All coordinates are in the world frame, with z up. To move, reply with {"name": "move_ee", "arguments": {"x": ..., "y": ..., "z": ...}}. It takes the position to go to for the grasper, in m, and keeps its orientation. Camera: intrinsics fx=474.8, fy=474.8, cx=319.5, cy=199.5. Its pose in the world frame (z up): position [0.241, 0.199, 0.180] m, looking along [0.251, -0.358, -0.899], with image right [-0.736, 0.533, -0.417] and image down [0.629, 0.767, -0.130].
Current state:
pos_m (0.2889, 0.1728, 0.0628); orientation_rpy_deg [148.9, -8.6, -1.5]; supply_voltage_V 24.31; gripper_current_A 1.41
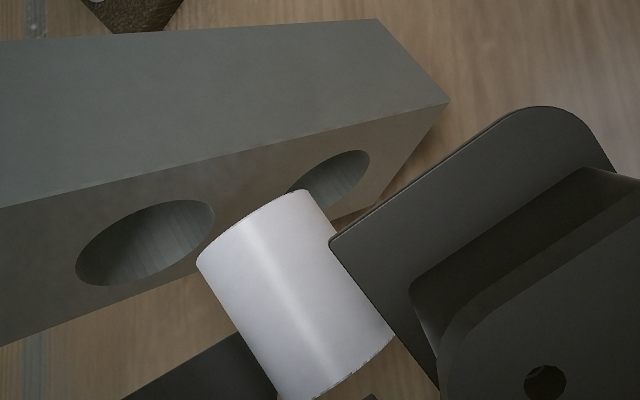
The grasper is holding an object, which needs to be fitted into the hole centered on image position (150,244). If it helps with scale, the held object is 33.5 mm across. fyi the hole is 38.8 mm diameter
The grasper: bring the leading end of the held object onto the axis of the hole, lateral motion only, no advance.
{"name": "move_ee", "arguments": {"x": 0.3168, "y": 0.1728, "z": 0.0657}}
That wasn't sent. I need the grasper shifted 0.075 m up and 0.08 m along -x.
{"name": "move_ee", "arguments": {"x": 0.2089, "y": 0.1728, "z": 0.1378}}
